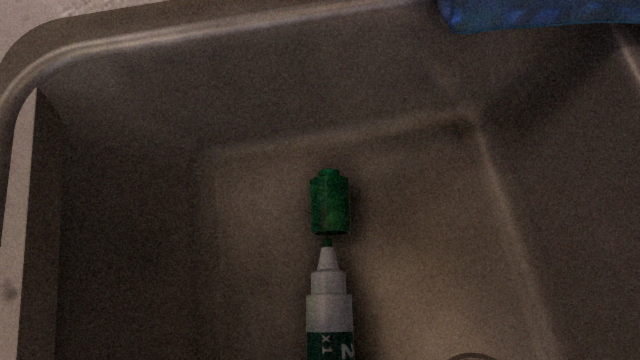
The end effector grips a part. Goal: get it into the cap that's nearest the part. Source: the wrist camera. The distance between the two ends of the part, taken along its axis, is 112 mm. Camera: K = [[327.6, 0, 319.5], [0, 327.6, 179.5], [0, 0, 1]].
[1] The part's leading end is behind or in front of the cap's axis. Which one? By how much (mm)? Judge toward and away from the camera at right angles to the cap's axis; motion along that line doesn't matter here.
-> Can't tell exactly from this view: probably between 13.0 mm in front and 1.0 mm behind. A closer look or another angle would help.
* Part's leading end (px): (327, 238)
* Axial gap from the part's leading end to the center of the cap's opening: 2.6 mm

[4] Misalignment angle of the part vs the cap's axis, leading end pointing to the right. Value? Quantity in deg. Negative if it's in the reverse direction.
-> 0
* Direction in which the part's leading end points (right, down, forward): [-0.02, -0.92, 0.39]
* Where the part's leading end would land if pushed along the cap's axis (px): (327, 232)
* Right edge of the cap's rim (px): (347, 232)
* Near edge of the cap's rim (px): (331, 230)
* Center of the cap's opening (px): (331, 233)
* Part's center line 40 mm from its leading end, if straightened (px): (330, 346)
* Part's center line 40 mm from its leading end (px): (330, 348)
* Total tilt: 7 deg
